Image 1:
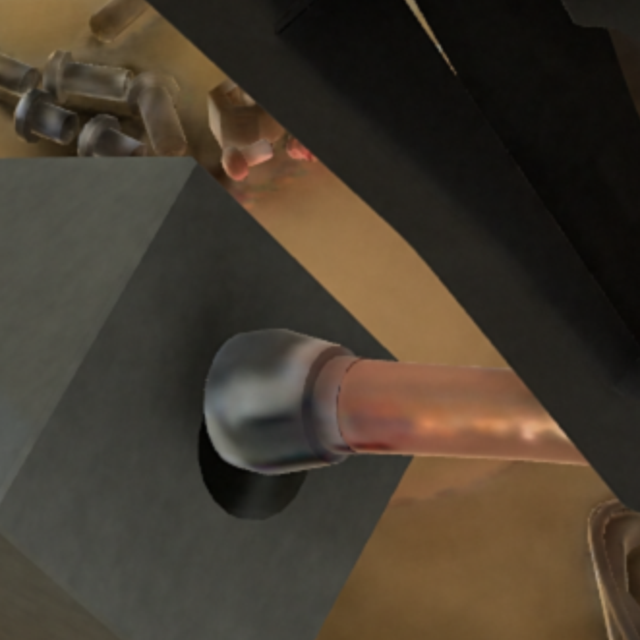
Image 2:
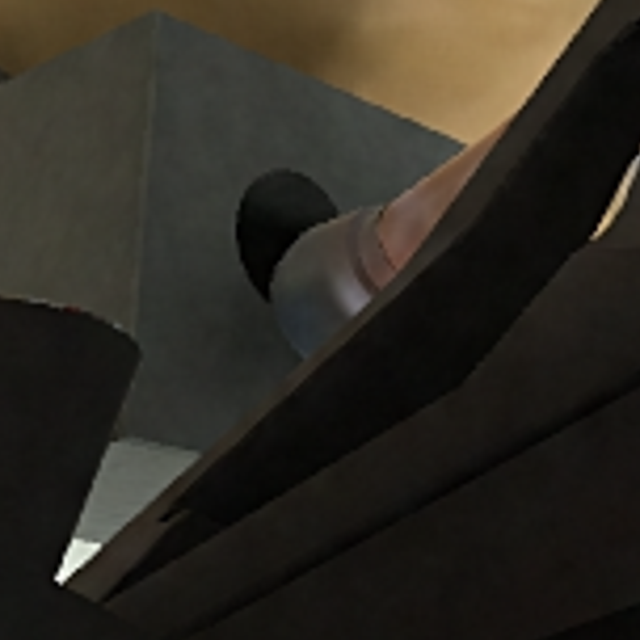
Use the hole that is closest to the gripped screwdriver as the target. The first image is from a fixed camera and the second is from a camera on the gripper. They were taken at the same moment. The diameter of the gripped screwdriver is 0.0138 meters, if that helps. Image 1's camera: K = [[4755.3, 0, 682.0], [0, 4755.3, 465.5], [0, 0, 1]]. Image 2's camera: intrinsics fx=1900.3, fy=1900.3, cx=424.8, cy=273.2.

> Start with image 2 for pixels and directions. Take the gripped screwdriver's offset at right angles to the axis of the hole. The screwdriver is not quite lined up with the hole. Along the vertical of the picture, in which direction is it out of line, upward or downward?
Downward

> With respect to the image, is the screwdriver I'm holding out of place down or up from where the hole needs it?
down

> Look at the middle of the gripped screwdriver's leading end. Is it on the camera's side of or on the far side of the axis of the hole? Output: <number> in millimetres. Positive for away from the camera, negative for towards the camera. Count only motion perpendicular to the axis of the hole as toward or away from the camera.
-4

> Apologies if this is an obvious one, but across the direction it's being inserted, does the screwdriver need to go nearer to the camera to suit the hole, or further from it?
further

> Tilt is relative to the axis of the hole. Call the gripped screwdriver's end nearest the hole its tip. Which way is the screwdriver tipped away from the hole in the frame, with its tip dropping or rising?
dropping

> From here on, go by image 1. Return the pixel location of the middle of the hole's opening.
(255, 446)

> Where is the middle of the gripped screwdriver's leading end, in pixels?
(228, 399)

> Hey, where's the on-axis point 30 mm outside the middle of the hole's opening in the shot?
(468, 458)

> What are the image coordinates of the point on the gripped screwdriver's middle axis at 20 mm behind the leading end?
(403, 408)

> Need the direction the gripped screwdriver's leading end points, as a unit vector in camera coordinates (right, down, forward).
[-0.86, -0.05, 0.50]

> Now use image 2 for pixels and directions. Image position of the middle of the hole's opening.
(294, 243)

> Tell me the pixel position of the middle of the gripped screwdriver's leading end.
(317, 318)

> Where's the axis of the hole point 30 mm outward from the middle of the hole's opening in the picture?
(532, 166)

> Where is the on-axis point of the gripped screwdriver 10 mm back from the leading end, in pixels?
(381, 272)

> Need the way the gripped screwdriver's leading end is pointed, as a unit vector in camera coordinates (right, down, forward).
[-0.61, 0.43, 0.67]

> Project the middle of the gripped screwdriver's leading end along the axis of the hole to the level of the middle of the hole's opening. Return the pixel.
(290, 326)

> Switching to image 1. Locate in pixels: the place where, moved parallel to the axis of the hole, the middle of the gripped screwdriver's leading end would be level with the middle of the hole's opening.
(203, 397)
